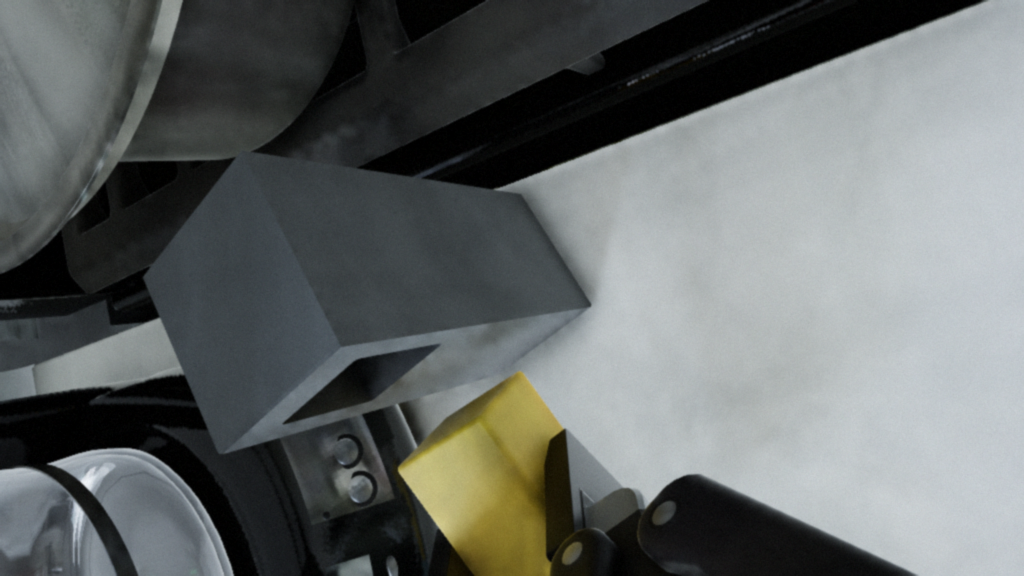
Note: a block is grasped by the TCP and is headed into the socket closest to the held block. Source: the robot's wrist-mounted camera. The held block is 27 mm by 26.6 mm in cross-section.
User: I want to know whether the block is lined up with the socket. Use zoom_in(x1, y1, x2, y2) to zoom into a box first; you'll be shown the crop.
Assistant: zoom_in(260, 176, 660, 576)
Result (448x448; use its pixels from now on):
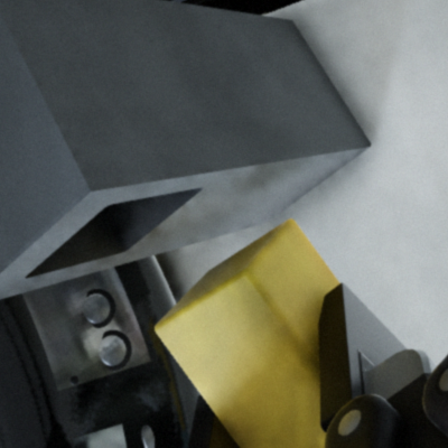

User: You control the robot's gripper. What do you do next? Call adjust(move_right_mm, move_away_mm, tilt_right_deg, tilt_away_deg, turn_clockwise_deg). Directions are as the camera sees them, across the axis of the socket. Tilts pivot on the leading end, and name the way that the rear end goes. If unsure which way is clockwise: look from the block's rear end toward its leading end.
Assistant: adjust(-15.1, -10.0, -8, -14, -3)

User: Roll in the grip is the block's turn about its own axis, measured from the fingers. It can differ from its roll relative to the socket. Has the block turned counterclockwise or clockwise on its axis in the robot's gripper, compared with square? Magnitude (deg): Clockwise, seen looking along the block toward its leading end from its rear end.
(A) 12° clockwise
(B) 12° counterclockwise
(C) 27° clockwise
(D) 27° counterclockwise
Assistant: B

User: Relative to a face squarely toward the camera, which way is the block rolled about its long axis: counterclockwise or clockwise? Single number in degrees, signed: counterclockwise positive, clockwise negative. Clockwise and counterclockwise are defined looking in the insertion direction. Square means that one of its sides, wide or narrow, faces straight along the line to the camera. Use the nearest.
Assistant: 35
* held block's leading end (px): [224, 269]
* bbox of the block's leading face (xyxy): [150, 215, 293, 329]
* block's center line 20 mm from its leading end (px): [281, 347]
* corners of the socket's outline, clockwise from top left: [22, 279], [107, 205], [205, 186], [125, 251]
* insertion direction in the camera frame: [-0.50, -0.83, 0.26]
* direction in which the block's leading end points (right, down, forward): [-0.59, -0.81, -0.01]
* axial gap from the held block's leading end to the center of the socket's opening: 15.4 mm
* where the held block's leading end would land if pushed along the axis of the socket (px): [190, 205]
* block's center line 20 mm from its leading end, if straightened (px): [272, 357]
